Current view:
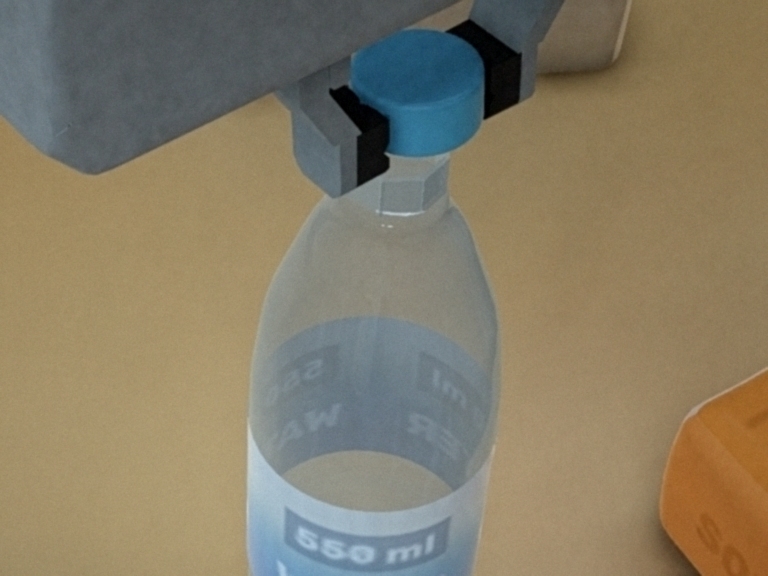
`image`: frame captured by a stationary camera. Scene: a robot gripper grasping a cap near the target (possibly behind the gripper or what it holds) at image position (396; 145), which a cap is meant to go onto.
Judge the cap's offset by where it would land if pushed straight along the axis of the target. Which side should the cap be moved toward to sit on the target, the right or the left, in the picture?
left

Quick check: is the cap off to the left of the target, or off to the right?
It's off to the right.

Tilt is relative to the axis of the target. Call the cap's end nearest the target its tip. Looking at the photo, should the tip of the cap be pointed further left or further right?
It should be pointed further left.

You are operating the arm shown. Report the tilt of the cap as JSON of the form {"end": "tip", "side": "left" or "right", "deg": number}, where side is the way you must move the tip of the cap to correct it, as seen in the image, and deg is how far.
{"end": "tip", "side": "left", "deg": 5}

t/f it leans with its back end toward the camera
false

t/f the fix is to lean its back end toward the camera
true

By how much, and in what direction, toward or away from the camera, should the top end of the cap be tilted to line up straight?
4° toward the camera

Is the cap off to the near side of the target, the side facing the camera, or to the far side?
far

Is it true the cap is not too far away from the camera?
No
